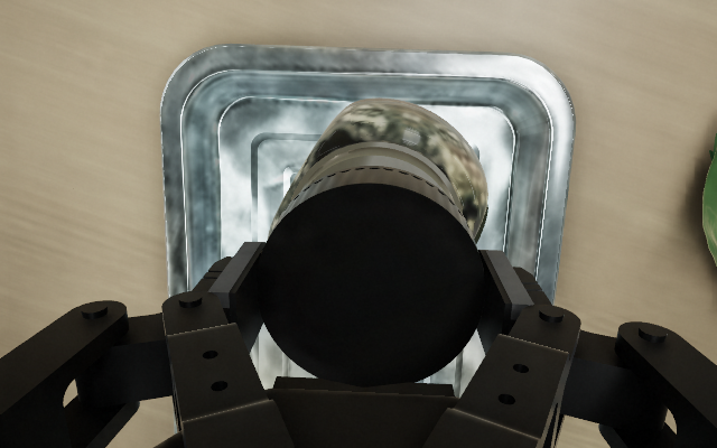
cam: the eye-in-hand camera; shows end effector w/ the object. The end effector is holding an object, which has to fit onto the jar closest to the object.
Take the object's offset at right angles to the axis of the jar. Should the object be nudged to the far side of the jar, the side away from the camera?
No

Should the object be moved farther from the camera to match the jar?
No

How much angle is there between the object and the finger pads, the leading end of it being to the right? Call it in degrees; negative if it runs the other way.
0

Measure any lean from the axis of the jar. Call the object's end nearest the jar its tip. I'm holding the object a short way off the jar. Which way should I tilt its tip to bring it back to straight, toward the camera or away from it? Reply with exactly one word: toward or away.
away

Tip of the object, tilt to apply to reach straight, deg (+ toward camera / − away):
-7°
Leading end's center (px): (371, 266)
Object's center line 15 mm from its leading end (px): (370, 287)
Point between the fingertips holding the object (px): (371, 277)
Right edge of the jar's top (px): (459, 247)
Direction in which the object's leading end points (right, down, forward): [0.05, -0.33, 0.94]

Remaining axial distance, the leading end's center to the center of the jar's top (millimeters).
Unclear when looking along the axis: roughly 0 to 18 mm. A look from the side would help.
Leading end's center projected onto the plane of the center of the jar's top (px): (372, 257)
